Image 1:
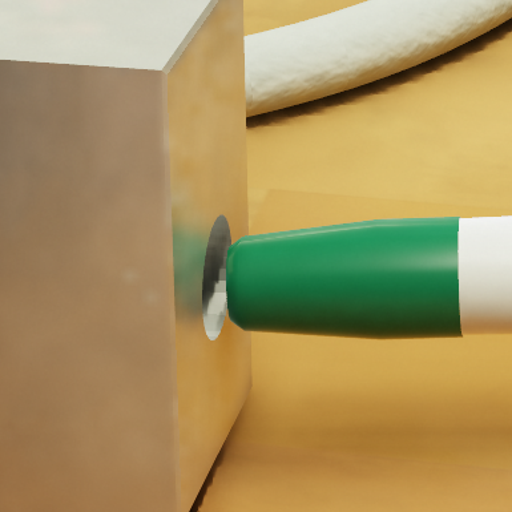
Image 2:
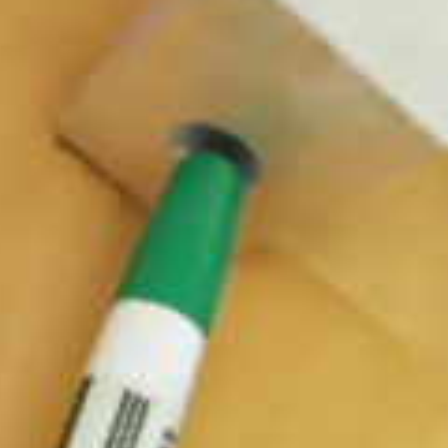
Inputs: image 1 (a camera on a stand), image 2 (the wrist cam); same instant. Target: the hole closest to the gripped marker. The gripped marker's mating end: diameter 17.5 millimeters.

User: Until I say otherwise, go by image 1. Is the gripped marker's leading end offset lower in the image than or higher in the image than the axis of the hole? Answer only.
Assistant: lower
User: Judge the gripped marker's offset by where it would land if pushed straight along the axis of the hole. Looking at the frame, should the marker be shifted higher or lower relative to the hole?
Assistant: Higher
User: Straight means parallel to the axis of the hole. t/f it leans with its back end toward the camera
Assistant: false
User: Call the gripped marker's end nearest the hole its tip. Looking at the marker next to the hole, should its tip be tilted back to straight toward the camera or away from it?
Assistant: Its tip should be tilted back away from the camera.
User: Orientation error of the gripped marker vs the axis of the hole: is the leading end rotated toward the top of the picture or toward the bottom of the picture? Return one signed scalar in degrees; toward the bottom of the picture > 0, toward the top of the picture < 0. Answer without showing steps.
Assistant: 6
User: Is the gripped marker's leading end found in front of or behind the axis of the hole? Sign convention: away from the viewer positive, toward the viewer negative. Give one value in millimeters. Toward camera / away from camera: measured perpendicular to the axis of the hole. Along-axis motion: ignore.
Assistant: 1.6
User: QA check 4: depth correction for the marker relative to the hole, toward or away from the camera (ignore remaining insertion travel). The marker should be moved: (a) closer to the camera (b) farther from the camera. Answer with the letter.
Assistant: a
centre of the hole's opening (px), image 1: (217, 277)
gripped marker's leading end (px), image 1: (230, 283)
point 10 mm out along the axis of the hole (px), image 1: (283, 282)
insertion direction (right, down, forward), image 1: [-0.99, -0.07, 0.15]
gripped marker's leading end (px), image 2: (211, 171)
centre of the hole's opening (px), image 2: (215, 158)
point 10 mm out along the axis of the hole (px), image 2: (192, 198)
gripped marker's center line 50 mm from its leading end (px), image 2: (122, 409)
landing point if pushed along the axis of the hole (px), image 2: (215, 164)
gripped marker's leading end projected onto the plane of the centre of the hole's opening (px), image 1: (219, 283)
